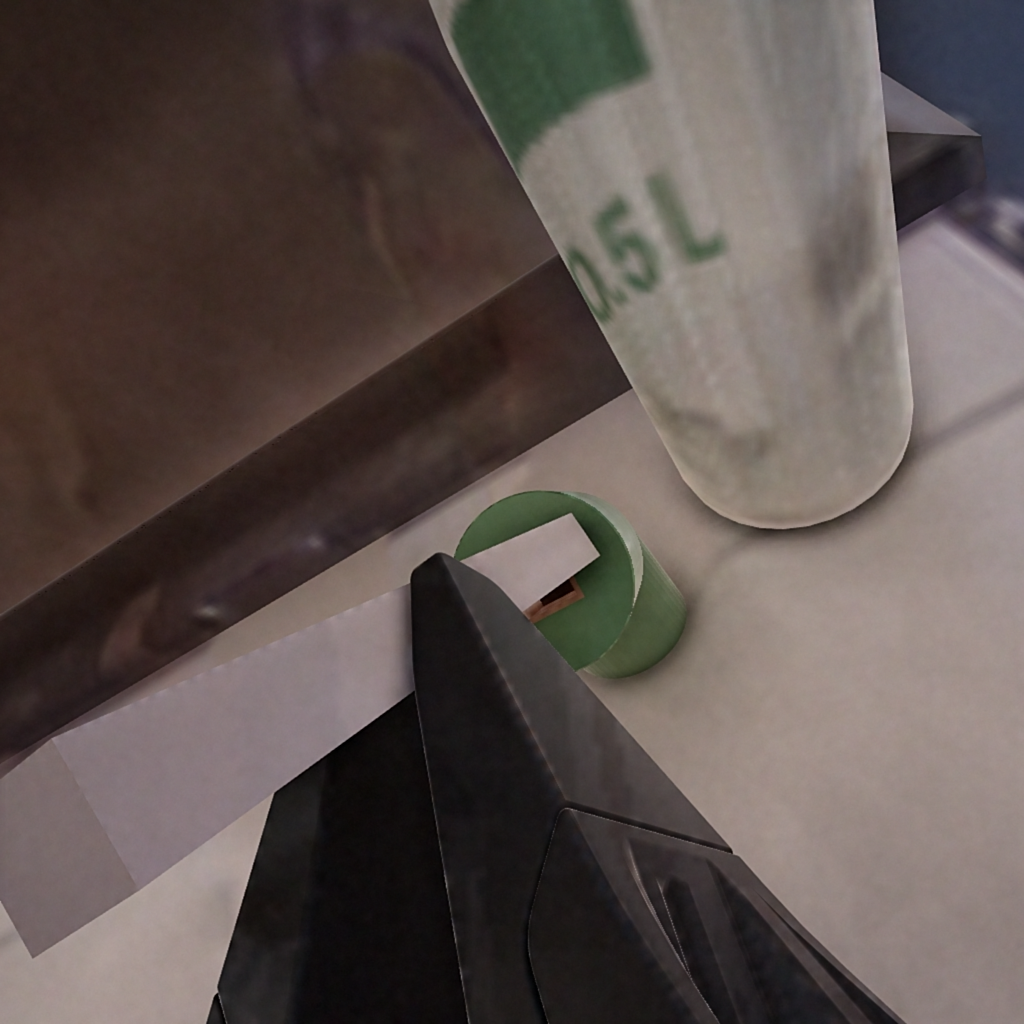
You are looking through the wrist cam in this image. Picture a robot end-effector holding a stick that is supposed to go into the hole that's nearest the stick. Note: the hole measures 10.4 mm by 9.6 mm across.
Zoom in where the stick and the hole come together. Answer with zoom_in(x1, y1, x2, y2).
zoom_in(450, 450, 700, 700)
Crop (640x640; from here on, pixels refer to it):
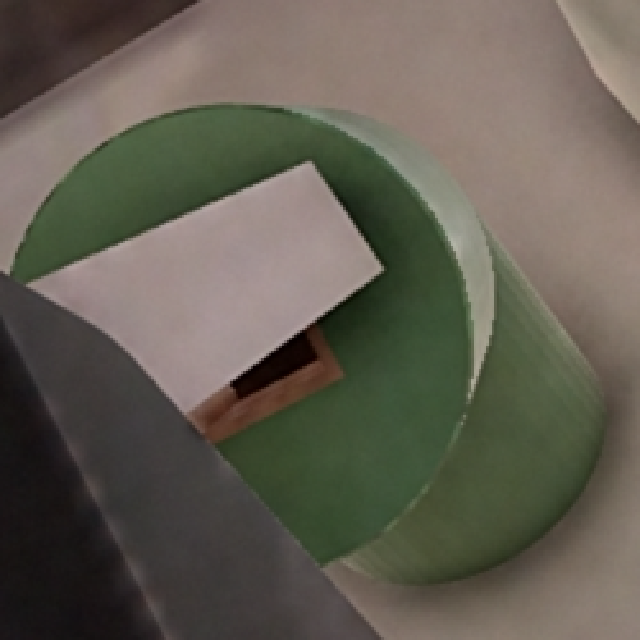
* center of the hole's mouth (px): (230, 344)
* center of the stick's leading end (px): (291, 253)
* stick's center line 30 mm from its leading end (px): (145, 338)
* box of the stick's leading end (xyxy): [201, 161, 384, 343]
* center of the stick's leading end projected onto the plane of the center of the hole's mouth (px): (296, 250)
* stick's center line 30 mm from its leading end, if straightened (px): (217, 290)
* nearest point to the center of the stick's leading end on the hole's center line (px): (223, 348)
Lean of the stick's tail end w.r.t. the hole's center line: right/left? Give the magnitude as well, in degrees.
left, 8°
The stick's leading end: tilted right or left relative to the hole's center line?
right
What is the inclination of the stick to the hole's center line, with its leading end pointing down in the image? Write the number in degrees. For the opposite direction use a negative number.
-5
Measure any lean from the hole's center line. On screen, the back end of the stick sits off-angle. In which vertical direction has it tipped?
Down
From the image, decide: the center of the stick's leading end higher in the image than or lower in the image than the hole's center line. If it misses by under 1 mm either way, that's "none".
higher
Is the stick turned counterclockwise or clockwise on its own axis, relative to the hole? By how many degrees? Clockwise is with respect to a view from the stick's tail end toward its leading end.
counterclockwise, 6°
